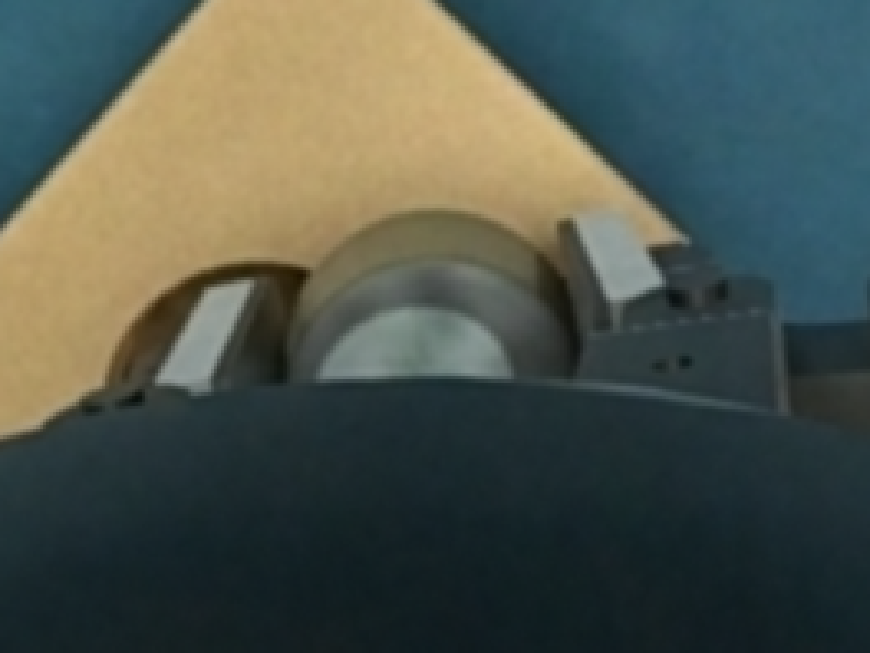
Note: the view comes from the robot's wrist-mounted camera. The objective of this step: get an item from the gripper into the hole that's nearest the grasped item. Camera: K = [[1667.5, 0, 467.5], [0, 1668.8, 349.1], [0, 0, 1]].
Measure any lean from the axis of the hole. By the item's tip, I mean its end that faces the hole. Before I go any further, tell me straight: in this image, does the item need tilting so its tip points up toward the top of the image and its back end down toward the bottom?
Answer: No
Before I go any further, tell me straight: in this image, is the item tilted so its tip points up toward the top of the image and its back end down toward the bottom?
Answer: Yes
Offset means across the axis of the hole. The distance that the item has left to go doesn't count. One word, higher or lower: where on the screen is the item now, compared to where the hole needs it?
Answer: higher
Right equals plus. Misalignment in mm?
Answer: 19 mm
